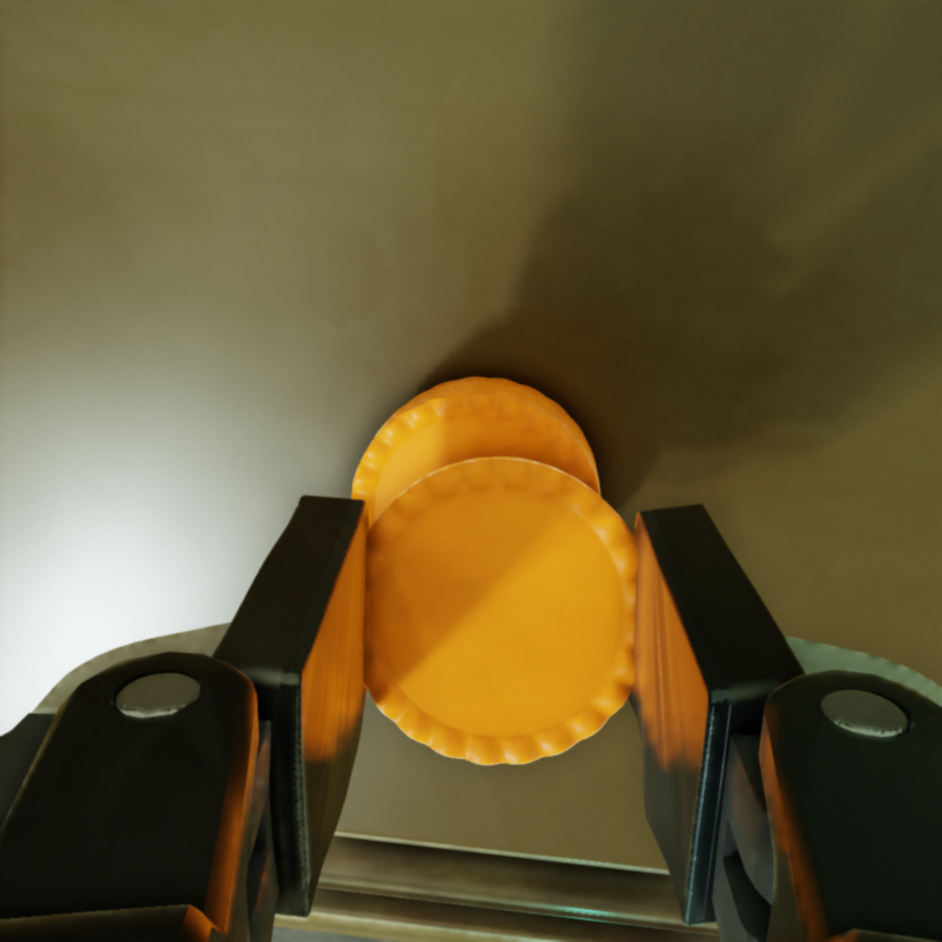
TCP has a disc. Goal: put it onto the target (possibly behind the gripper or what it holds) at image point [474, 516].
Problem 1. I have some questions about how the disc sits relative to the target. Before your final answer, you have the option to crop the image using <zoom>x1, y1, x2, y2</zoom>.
<zoom>220, 310, 730, 820</zoom>
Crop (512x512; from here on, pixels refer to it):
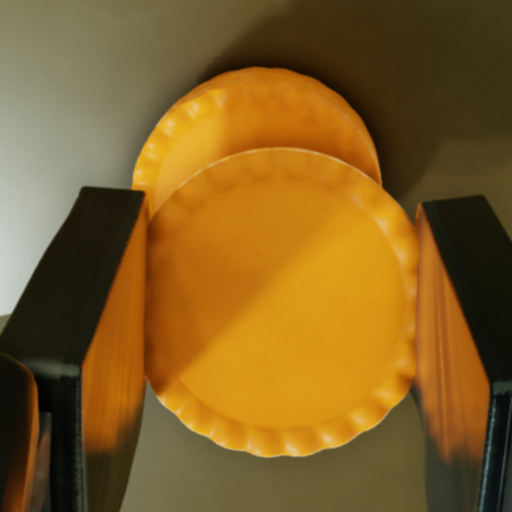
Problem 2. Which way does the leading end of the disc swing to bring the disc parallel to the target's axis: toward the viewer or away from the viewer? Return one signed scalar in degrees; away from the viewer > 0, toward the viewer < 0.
-14.8
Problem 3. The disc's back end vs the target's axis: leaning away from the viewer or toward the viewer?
toward
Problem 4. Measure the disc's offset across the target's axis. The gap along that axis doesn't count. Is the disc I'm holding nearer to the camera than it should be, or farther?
It's farther than it should be.
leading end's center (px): (279, 292)
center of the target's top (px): (255, 207)
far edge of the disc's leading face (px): (254, 433)
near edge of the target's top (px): (277, 84)
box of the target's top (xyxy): [130, 82, 383, 322]
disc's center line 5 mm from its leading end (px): (279, 302)
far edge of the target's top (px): (235, 320)
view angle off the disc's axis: 11.7°
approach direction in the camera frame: [0.09, -0.31, 0.95]
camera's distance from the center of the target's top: 12.3 cm
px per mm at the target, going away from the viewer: 7.4
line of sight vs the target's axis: 21.5°
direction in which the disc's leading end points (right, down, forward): [0.02, -0.07, 1.00]
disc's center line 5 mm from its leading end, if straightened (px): (276, 313)
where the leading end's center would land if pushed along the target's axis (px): (287, 232)
